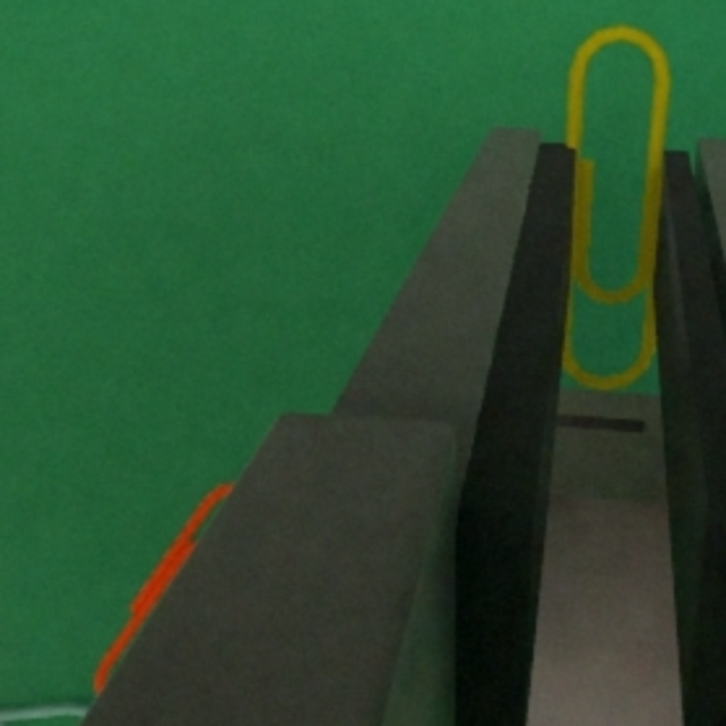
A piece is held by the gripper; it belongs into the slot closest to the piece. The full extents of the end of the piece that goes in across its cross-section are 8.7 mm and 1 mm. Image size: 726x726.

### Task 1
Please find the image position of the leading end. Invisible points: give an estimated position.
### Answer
x=602, y=389
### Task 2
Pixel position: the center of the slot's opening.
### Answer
x=594, y=422
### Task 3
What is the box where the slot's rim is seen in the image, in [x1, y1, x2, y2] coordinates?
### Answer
[540, 412, 648, 433]
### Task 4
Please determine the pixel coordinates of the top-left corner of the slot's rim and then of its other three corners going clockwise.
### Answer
x=542, y=412, x=648, y=420, x=648, y=433, x=540, y=425
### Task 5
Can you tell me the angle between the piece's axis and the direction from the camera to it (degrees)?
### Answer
56
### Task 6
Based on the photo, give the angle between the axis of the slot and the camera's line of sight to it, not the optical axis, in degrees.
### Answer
53
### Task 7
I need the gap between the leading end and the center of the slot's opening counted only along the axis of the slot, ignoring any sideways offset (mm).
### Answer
2.1
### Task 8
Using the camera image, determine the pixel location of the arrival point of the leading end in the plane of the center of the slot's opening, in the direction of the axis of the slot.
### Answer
x=601, y=409
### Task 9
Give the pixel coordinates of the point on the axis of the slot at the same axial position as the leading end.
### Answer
x=596, y=402
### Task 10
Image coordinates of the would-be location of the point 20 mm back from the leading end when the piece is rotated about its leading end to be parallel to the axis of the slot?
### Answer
x=618, y=182
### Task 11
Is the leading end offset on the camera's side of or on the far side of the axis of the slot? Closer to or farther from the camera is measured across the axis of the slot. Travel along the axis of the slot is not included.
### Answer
far side
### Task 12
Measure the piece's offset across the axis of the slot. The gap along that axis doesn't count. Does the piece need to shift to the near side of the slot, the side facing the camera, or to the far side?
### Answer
near
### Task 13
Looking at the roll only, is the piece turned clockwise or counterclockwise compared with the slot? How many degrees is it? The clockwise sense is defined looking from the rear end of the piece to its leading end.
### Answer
3° counterclockwise
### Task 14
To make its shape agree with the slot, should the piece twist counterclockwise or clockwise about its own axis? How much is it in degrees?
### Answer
3° clockwise
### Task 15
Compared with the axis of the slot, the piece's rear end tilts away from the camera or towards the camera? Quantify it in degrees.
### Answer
1° away
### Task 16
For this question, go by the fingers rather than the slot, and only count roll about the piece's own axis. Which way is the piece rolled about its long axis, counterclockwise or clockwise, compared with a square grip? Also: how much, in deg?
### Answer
2° counterclockwise
